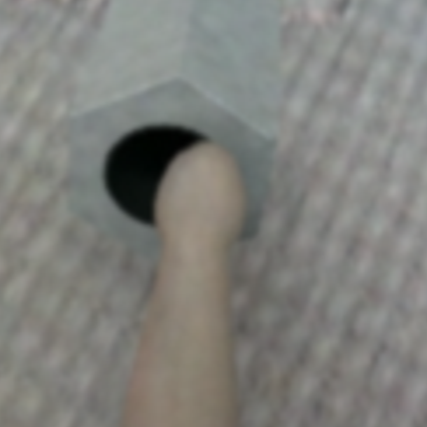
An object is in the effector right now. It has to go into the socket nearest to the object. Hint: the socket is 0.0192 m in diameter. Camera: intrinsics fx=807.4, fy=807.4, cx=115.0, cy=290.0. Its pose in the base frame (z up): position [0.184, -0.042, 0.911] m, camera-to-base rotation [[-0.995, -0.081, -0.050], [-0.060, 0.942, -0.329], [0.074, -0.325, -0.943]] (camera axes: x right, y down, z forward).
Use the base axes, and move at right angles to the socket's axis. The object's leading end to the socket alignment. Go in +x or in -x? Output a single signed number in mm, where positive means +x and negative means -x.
5.4
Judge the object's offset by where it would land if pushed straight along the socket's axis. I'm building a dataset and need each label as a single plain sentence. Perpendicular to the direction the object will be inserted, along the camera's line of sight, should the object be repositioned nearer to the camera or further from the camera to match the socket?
It should be repositioned further from the camera.
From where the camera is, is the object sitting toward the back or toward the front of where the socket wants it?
front
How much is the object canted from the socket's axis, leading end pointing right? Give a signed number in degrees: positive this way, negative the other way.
-2
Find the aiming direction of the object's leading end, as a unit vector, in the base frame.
[-0.09, -0.97, -0.22]
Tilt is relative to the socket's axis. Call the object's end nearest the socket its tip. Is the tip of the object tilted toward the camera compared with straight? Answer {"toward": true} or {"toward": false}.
{"toward": true}
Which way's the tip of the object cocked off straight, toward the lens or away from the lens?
Toward
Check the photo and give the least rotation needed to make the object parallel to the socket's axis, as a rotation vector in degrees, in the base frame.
[14, -1, -3]
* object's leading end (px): (207, 151)
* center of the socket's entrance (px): (166, 179)
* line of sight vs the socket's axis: 36 degrees
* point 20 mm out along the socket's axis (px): (152, 260)
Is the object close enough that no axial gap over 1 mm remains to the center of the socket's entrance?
yes
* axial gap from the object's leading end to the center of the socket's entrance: 0.5 mm
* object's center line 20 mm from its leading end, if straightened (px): (197, 232)
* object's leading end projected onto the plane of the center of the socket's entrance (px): (207, 149)
